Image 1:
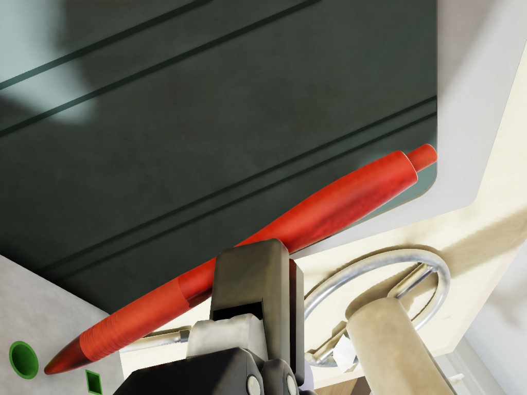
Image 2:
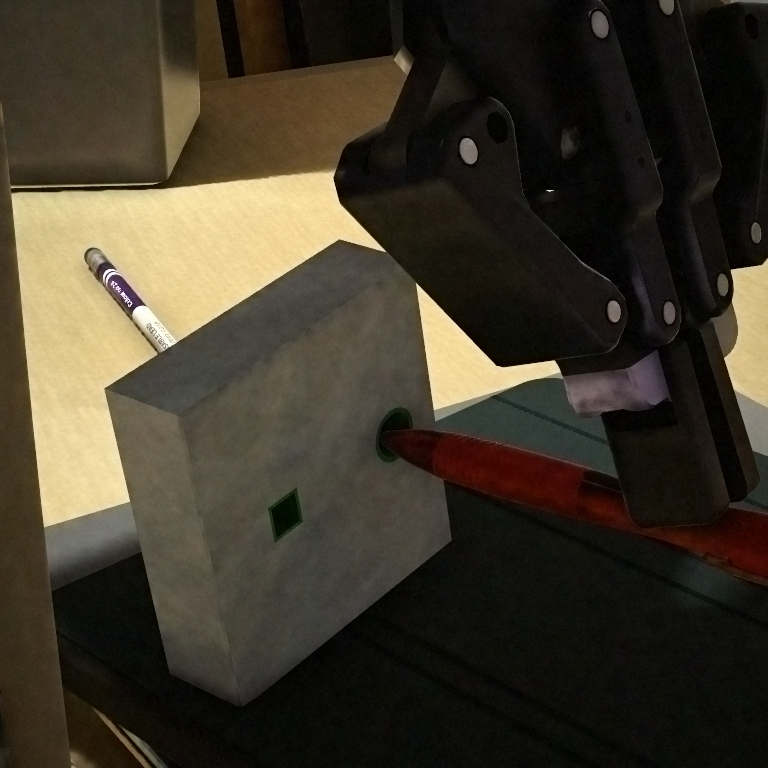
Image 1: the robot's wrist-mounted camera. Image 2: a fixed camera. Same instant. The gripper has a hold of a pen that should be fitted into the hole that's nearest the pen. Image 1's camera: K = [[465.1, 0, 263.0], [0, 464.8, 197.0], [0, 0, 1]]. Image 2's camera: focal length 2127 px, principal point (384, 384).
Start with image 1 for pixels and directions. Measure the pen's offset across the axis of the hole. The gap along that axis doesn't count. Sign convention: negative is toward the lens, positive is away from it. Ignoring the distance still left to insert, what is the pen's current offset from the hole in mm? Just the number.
3.5

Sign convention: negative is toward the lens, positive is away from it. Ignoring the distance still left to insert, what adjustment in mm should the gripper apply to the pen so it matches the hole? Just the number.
-3.5

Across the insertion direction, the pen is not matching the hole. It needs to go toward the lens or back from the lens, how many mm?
Toward the lens, 3.5 mm.

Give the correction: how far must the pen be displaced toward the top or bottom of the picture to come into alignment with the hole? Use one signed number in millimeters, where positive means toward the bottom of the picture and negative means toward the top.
-6.8 mm

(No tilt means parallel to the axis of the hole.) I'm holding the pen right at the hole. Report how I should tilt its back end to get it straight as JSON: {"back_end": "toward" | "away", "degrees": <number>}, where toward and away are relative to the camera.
{"back_end": "away", "degrees": 3}

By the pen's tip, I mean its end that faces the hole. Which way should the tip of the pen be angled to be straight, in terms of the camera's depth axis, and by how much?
Toward the camera, 3°

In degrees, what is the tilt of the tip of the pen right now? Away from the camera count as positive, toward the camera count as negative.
+3°
